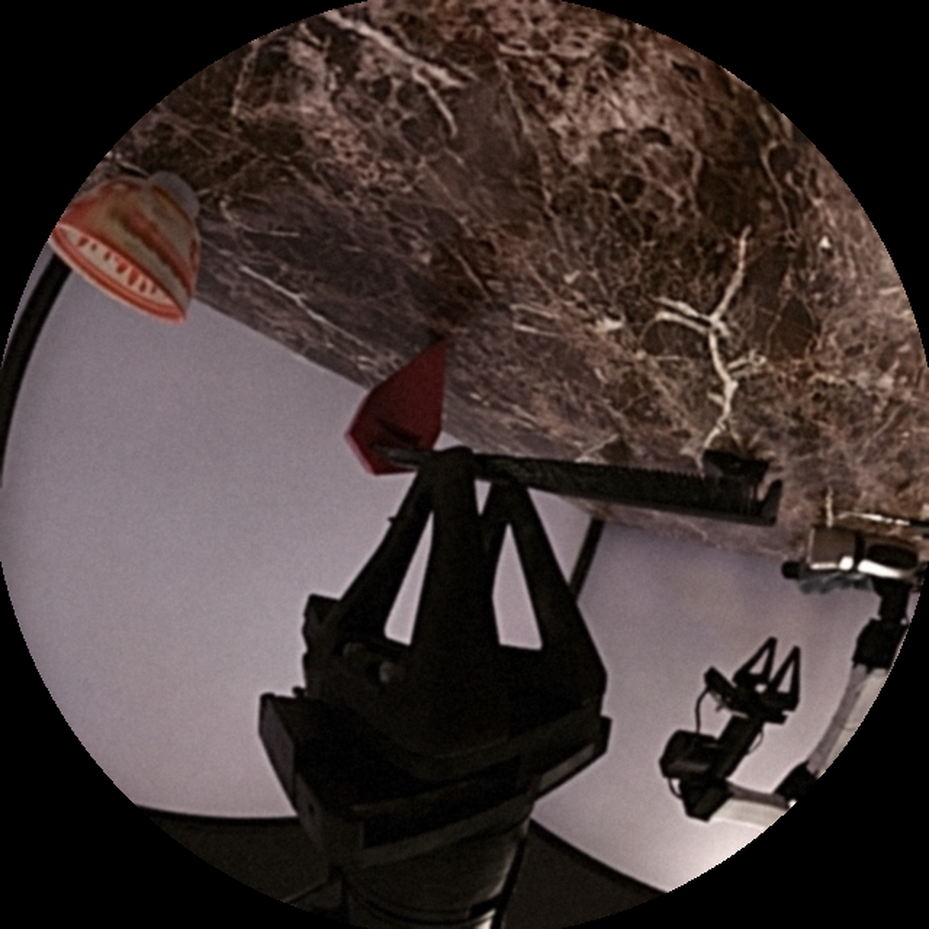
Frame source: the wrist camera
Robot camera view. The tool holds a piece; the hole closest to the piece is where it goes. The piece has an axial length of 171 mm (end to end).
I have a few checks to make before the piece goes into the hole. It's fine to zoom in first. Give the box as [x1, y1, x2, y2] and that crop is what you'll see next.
[310, 380, 460, 530]
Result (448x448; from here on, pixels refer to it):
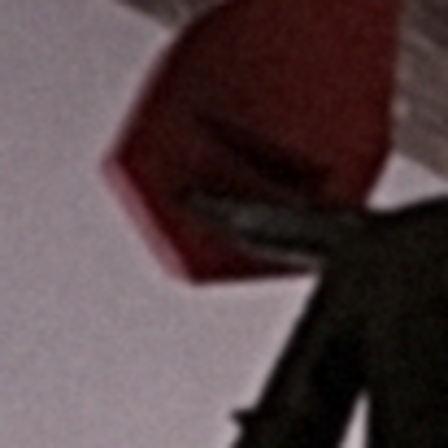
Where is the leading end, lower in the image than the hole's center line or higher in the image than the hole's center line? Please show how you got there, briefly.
Leading end at x=220, y=222, hole at x=260, y=153
Gap along the axis ≈ 2.6 mm
Pushed straight in, it lands at x=217, y=222
Its miss has a component of 69.3 px down in the image
Scale that way ≈ 5.32 px/mm
Offset = 69.3 / 5.32 = 13.0 mm
Answer: lower
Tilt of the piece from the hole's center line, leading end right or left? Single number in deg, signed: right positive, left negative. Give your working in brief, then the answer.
Leading end at x=220, y=222
30 mm back along its center line: x=291, y=230
If it were straight, that would be at x=262, y=224
The difference has a component of 30.3 px right
At about 6.12 px/mm, that's 30.3 / 6.12 = 5.0 mm
Its back end leans asin(5.0 / 30) = 10° that way, so its leading end points left
Answer: -10
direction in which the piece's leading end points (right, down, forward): [-0.59, -0.07, 0.80]
